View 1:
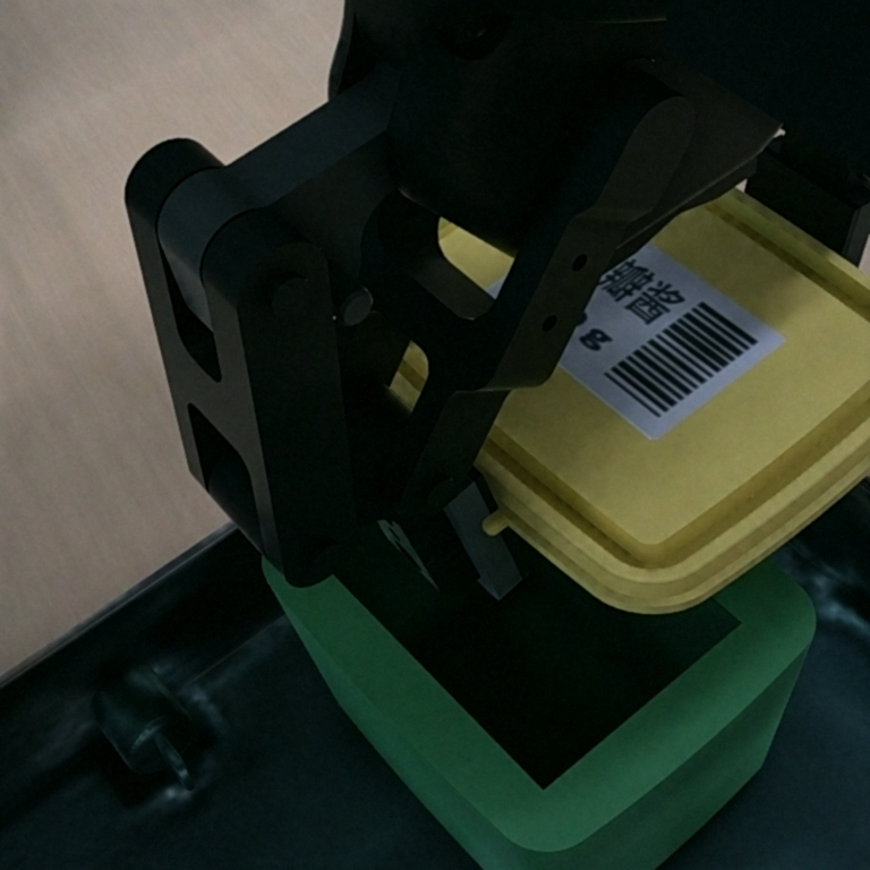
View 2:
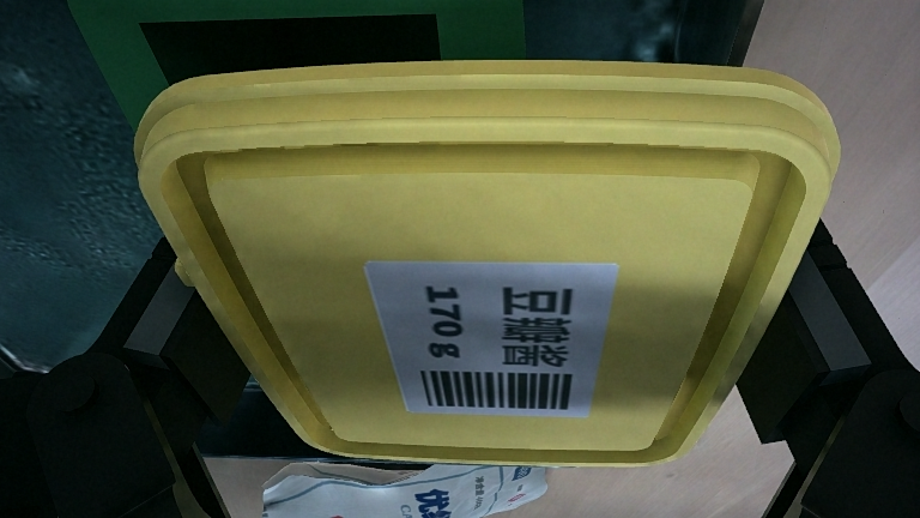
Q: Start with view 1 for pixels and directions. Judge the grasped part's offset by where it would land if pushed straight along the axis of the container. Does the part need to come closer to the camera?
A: Yes.

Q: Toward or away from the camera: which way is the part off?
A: Away from the camera

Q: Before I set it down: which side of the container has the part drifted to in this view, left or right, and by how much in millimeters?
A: Right, 16.8 millimeters

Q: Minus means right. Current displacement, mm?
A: -16.8 mm

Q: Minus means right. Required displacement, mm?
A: 16.8 mm
